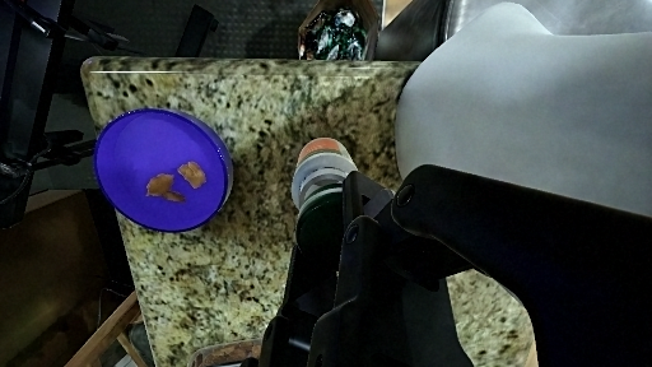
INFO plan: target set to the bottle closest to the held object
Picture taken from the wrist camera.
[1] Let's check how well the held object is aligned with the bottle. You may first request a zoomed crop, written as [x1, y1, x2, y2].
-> [230, 120, 400, 290]
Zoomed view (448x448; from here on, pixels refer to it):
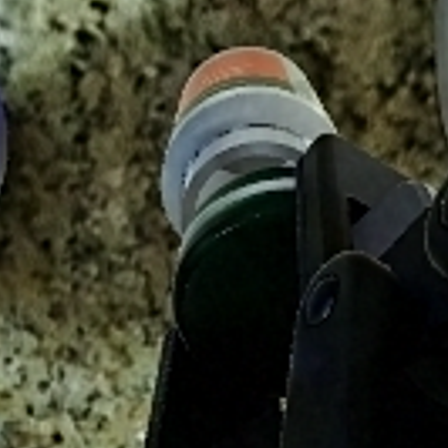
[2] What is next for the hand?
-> Swing the held object's rear end 6° right and 10° toward the camera, pivoting on its leading end. Shift the held object 0.0050 m left and 0.0075 m away from the camera. Then guide it straight on.
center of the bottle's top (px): (260,217)
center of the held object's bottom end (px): (292,262)
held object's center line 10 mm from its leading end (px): (293,298)
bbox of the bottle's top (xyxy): [181, 142, 339, 287]
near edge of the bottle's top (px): (248,141)
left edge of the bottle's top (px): (181,229)
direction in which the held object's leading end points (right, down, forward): [0.04, -0.48, 0.87]
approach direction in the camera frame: [-0.04, -0.32, 0.95]
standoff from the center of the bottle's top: 0.0405 m
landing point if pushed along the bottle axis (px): (277,184)
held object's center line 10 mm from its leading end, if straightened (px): (298,289)
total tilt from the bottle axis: 11°
